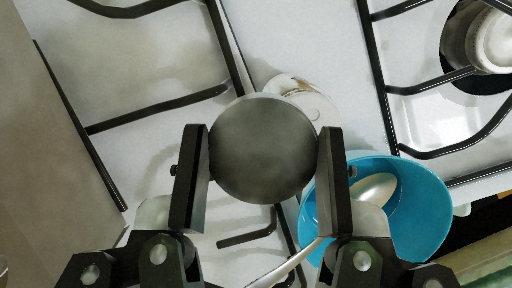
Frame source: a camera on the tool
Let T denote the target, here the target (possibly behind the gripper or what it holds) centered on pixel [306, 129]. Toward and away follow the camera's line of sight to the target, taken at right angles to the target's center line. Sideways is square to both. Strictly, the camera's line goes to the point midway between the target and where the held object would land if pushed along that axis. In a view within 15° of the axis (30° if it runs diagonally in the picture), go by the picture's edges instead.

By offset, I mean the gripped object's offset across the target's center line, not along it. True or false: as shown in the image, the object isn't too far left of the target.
False

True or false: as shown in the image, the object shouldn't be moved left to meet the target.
True

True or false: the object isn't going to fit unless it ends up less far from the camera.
False

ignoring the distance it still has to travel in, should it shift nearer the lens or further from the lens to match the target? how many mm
further from the lens, 9.7 mm
